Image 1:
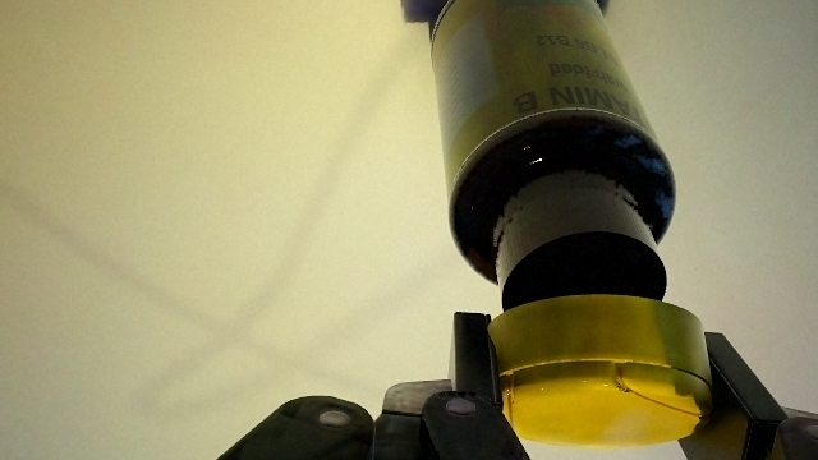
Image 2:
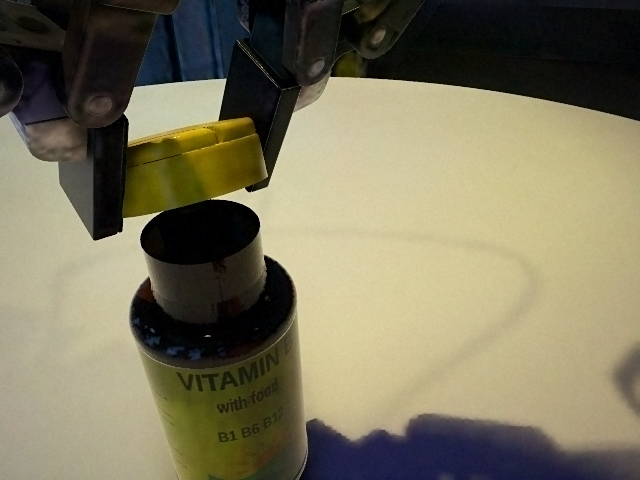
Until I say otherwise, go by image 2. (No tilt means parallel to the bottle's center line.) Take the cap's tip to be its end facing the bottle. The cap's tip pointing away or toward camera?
toward

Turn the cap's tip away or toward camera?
away

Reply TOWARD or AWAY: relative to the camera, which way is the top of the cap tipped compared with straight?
AWAY

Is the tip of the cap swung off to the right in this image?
Yes.

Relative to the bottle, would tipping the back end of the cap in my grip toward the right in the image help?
Yes
